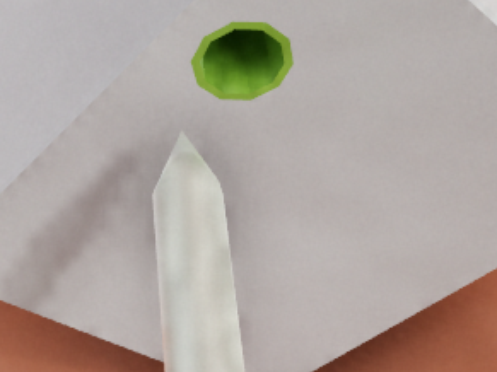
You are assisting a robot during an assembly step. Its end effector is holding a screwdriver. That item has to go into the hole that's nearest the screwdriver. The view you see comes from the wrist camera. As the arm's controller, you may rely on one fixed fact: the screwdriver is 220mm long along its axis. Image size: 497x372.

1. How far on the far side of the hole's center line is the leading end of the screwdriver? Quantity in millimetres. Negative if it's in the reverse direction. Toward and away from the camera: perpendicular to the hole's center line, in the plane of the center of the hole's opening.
1.8
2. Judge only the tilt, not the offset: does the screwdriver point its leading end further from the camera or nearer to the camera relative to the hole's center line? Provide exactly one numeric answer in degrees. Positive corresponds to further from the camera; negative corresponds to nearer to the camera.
-0.5
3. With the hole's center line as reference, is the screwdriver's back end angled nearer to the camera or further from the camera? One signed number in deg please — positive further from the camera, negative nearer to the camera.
0.5
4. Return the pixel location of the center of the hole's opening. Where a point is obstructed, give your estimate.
[242, 62]
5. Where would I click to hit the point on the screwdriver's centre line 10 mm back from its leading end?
[192, 241]
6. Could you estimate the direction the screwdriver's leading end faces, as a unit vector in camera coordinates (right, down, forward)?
[-0.08, -0.84, 0.54]
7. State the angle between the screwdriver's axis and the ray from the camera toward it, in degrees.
45.7
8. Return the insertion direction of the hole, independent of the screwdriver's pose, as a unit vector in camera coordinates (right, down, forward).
[-0.07, -0.84, 0.54]
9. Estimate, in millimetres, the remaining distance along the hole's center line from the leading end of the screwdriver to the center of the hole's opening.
4.2 mm
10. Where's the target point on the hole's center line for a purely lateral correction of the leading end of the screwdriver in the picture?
[248, 104]
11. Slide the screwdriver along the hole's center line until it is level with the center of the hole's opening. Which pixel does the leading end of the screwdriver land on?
[178, 88]
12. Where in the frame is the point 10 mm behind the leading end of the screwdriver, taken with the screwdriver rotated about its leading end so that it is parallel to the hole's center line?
[190, 241]
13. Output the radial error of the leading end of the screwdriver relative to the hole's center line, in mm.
5.1
